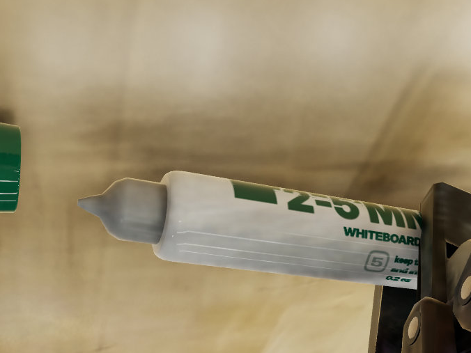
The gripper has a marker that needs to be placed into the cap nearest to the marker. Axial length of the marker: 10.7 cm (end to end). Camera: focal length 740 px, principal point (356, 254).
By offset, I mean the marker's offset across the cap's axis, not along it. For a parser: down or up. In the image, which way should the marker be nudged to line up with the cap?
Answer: up
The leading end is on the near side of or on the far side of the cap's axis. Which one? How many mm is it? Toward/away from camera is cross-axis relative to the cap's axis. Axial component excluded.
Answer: Can't tell exactly from this view: somewhere between 6 mm to the near side and 5 mm to the far side. I'd look again from closer, or from another side.
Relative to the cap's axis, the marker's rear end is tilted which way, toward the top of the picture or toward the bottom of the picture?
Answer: down
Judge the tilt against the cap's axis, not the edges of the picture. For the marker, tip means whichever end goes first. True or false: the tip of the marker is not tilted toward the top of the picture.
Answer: False
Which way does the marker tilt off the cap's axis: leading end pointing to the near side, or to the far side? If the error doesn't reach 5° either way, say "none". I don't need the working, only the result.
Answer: none
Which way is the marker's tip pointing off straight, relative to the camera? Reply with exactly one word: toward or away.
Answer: away
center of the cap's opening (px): (17, 169)
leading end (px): (77, 202)
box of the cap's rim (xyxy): [14, 130, 20, 209]
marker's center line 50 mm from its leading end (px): (325, 237)
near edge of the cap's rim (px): (20, 169)
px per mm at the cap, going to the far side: 0.4
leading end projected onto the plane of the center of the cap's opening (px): (15, 198)
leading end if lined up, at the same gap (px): (80, 175)
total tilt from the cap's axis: 5.1°
